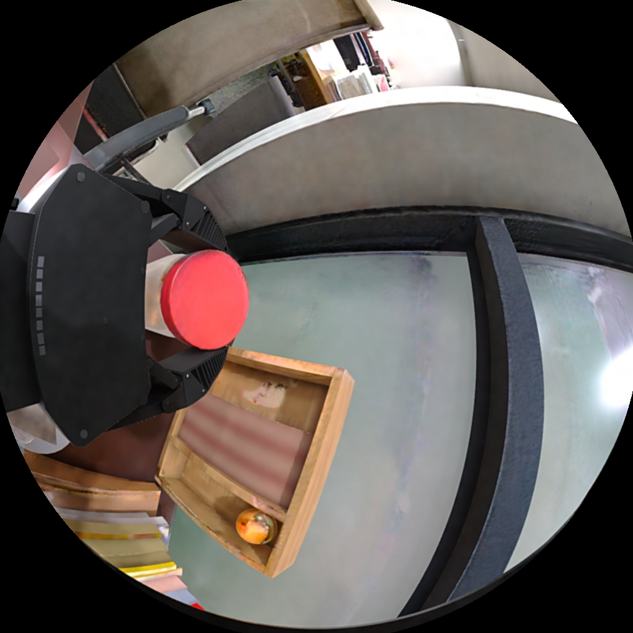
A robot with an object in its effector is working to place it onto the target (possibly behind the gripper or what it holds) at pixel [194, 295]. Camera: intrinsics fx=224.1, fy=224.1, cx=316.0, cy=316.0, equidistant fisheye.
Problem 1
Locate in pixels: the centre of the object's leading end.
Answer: (203, 299)
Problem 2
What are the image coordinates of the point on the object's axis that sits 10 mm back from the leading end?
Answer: (210, 299)
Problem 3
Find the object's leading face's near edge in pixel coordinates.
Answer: (160, 300)
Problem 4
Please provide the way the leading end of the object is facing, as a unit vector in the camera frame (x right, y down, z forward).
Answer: [-0.88, -0.06, 0.47]
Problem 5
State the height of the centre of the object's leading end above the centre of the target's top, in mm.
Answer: 7
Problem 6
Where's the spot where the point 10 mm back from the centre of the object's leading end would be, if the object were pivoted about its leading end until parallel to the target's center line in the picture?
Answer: (210, 299)
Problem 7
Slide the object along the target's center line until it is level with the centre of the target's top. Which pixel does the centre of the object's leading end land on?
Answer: (198, 299)
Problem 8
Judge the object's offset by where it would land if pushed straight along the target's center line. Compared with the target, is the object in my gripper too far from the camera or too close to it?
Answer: It's too far from the camera.
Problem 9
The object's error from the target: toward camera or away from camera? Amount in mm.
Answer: Away from camera, 4 mm.
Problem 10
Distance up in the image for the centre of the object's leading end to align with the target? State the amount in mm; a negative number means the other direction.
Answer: 3
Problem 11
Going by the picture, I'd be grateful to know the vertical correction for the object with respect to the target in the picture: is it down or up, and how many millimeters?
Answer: Up, 3 mm
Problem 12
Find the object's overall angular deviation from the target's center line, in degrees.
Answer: 0
